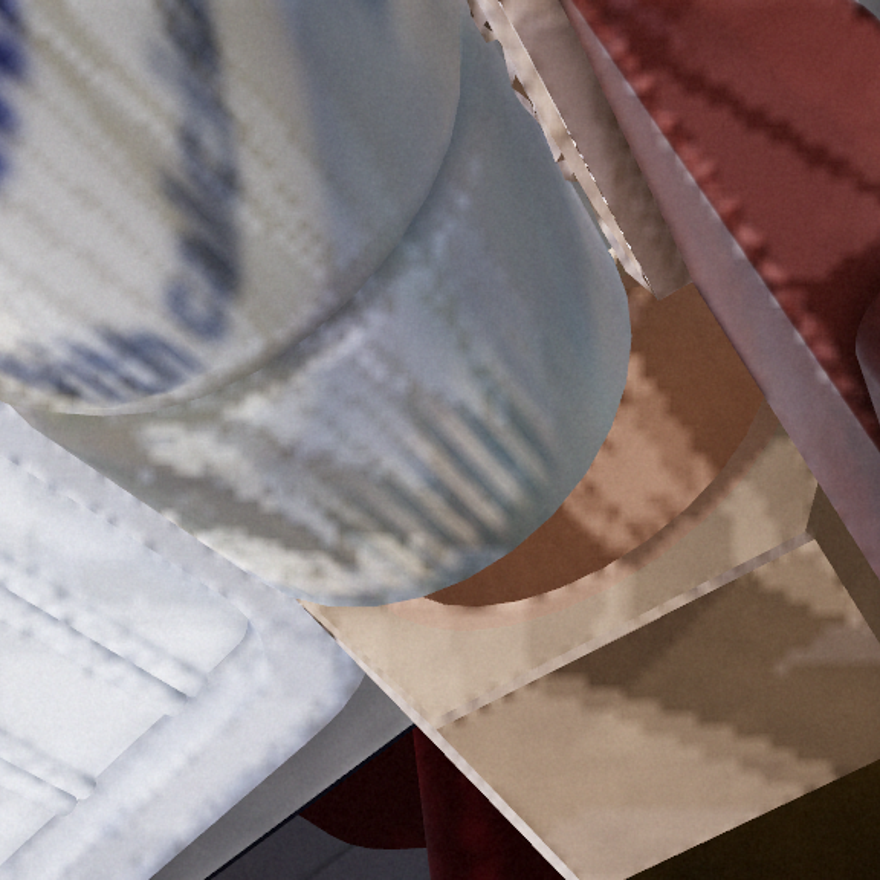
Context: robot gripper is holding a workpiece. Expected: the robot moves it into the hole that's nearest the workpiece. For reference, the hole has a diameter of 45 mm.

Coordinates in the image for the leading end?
[407, 389]

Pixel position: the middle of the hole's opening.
[561, 431]

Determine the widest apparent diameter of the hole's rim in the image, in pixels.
446 px

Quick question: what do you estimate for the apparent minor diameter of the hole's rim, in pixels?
238 px

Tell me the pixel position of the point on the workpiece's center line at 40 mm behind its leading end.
[127, 84]

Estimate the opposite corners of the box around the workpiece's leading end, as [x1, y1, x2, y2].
[210, 198, 631, 610]

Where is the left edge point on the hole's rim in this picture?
[386, 563]

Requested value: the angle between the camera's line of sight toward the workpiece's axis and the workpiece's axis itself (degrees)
41°

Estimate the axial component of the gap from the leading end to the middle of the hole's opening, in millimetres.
19.2 mm

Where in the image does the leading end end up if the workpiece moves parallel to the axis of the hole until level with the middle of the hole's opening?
[518, 529]

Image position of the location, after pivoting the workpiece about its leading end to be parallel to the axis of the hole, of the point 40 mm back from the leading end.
[102, 5]

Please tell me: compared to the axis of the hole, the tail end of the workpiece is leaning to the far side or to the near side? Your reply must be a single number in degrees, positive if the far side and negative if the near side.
-23

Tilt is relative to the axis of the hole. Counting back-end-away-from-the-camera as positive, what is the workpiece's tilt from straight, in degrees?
-23 degrees

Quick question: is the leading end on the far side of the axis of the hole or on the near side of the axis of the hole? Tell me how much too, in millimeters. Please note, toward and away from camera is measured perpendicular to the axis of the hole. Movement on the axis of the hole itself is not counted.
near side, 9.5 mm

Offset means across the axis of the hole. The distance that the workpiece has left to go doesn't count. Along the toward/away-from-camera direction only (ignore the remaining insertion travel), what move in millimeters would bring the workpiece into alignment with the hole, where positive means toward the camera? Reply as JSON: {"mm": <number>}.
{"mm": -9.5}
